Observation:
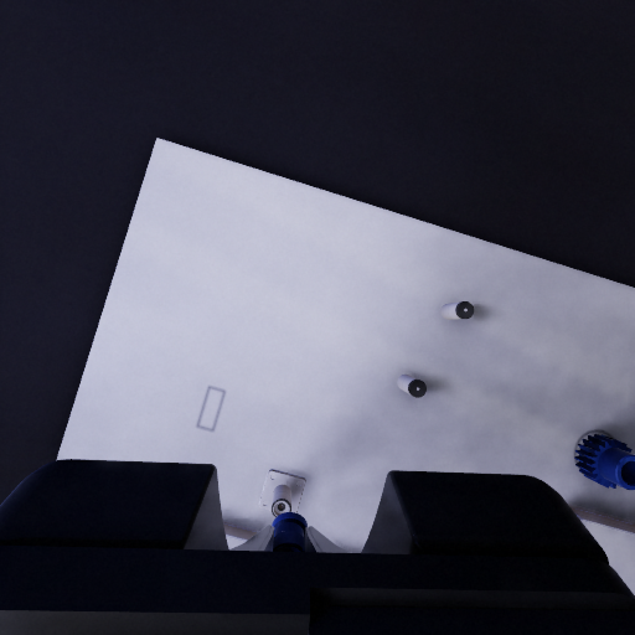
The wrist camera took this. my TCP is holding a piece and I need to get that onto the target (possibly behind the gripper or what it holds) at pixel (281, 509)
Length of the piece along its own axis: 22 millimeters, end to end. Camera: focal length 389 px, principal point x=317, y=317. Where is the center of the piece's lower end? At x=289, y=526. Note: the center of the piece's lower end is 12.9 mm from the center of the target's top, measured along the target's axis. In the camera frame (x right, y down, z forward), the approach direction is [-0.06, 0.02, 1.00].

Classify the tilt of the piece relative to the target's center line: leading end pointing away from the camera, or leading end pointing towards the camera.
towards
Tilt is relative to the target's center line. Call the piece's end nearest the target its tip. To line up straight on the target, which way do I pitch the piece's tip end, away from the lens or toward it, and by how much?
Away from the lens, 15.1°
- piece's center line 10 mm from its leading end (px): x=288, y=547
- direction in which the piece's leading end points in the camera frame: [-0.04, -0.25, 0.97]
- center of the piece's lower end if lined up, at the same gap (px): x=280, y=525
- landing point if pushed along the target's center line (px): x=289, y=510
